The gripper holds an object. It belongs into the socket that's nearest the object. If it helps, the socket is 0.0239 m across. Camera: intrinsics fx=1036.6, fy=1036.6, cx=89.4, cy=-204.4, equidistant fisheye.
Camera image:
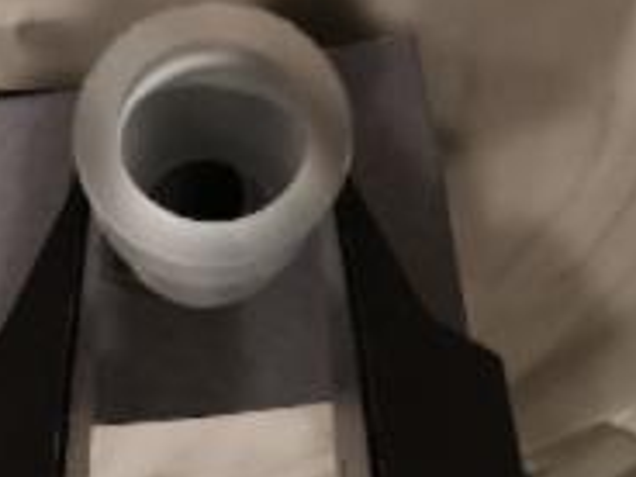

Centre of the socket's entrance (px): (160, 201)
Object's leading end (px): (206, 222)
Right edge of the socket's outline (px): (244, 195)
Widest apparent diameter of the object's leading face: 173 px
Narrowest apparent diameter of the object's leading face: 164 px
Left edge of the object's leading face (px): (119, 225)
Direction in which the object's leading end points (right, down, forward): [0.09, 0.56, 0.82]
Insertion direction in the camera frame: [0.24, 0.52, 0.82]
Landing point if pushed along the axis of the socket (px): (228, 245)
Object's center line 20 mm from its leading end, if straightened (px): (179, 195)
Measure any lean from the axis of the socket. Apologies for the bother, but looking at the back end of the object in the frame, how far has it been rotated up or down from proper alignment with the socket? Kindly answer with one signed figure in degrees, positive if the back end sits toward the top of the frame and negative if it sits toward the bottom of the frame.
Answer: +2°
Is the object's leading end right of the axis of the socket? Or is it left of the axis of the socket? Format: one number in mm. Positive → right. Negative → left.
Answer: 9.5
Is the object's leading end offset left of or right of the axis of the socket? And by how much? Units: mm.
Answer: 9.5 mm right
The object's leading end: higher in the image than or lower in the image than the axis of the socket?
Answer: Lower
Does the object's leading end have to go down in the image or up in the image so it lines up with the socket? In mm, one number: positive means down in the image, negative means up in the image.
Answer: -7.0
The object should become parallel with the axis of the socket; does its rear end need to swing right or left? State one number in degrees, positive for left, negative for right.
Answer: 9
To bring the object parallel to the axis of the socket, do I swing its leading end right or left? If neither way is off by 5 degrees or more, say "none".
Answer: Right
